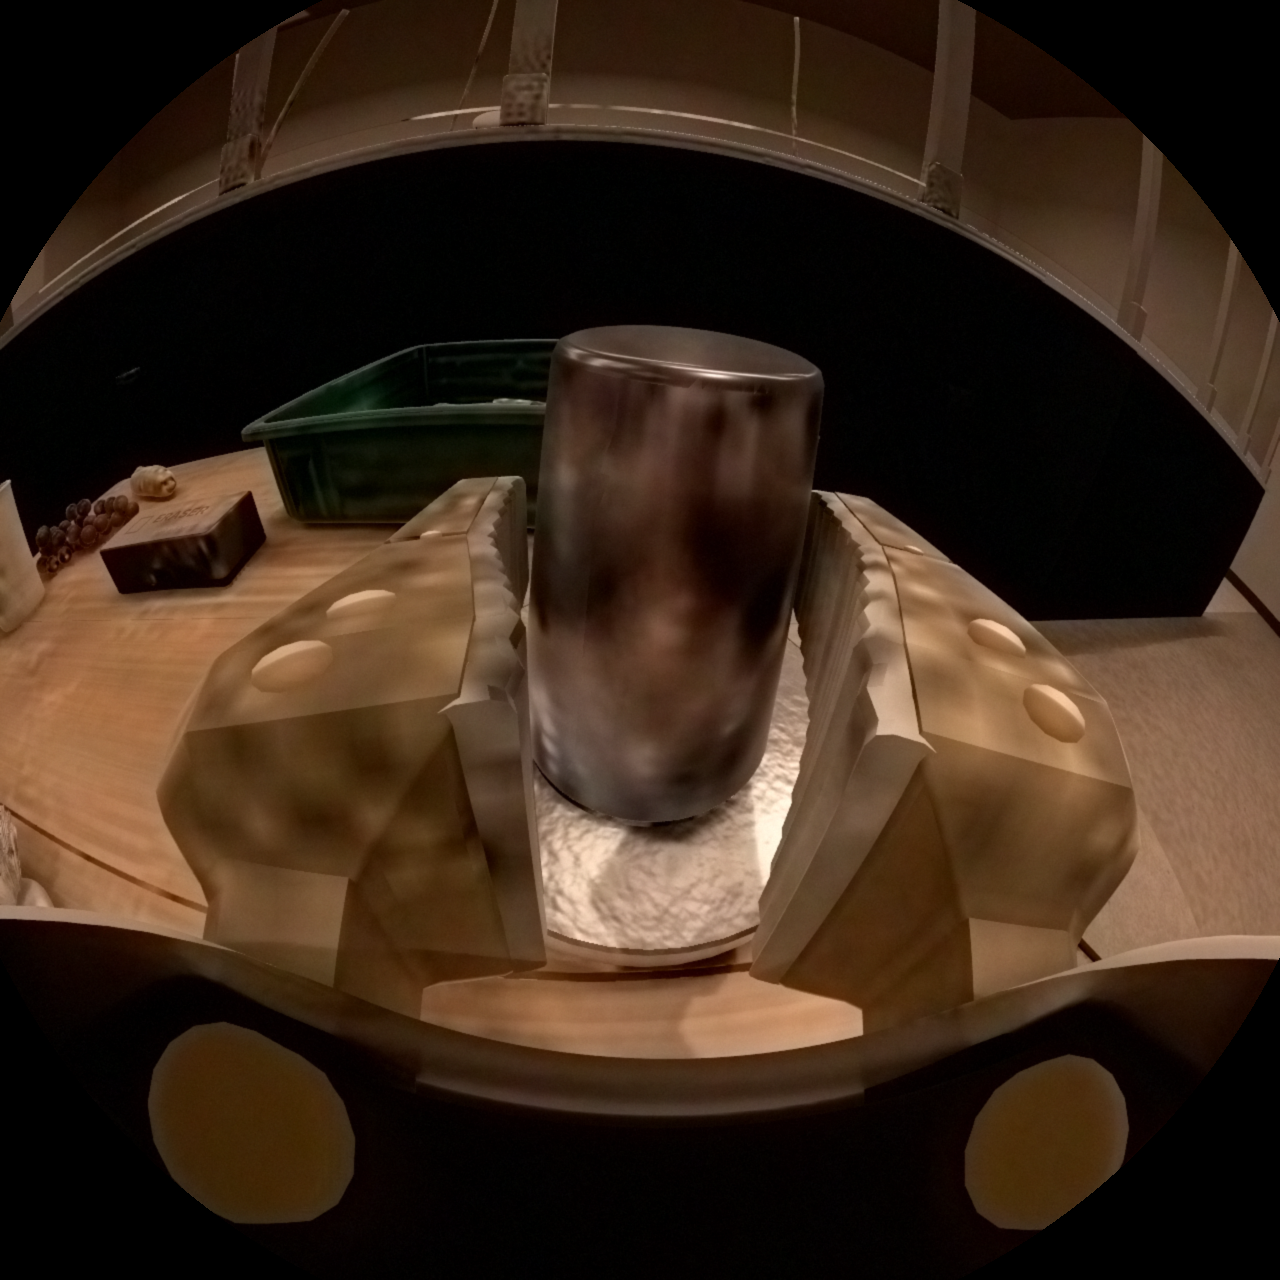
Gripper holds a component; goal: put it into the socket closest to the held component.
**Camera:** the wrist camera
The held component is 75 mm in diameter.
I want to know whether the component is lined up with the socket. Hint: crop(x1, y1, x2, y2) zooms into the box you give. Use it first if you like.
crop(290, 380, 1070, 1160)
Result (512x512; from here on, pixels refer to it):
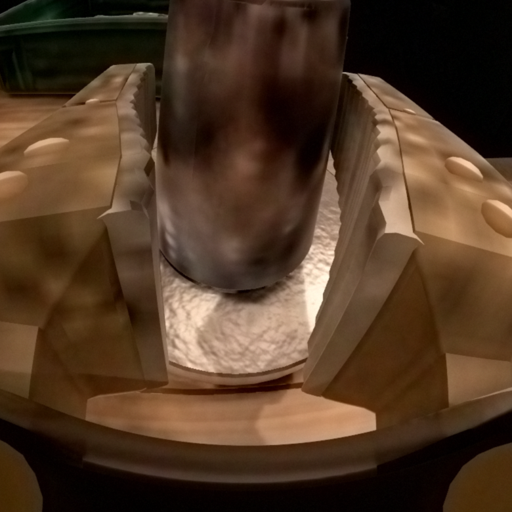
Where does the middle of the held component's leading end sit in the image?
[234, 216]
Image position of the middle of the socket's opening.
[232, 223]
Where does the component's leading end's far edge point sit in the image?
[241, 162]
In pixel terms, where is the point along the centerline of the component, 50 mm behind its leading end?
[244, 128]
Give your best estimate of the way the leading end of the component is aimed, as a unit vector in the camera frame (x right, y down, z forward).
[-0.07, 0.72, 0.69]
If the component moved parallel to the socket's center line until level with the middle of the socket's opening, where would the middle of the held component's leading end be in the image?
[232, 230]
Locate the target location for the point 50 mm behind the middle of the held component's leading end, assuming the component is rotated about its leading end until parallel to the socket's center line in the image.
[245, 126]
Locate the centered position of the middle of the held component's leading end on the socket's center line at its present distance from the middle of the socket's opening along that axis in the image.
[234, 210]
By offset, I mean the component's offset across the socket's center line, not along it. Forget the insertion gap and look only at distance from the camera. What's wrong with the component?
Too close to the camera.
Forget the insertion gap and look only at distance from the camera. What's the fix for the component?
Move it away from the camera.
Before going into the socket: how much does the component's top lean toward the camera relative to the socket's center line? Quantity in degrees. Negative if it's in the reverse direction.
1
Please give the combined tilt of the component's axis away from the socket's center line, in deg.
1°
